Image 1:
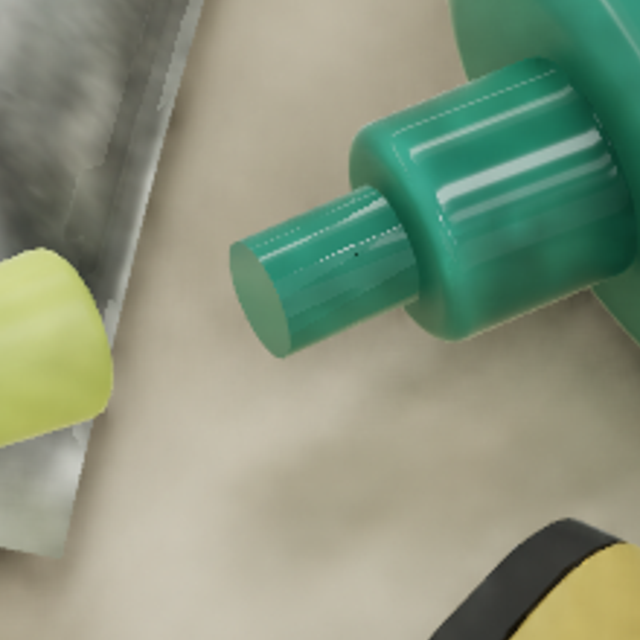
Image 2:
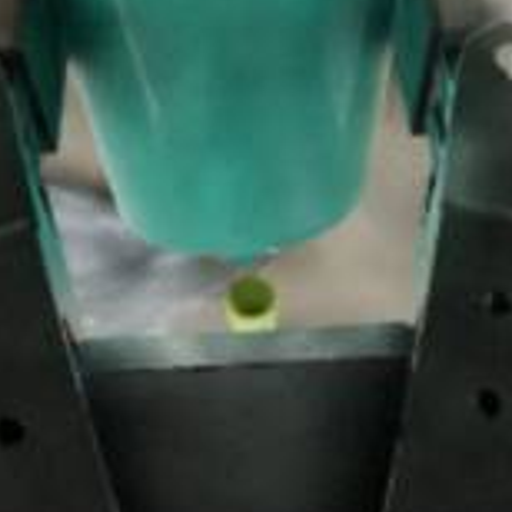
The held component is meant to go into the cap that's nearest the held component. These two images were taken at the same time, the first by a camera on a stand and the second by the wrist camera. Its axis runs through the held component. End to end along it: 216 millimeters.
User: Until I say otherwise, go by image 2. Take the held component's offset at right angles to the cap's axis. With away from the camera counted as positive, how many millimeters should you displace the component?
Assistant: -4.1 mm

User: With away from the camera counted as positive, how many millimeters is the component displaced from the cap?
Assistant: 4.1 mm

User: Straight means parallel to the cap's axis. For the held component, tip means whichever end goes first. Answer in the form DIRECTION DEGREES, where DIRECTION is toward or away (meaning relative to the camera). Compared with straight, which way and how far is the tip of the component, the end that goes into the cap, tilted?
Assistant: away 6
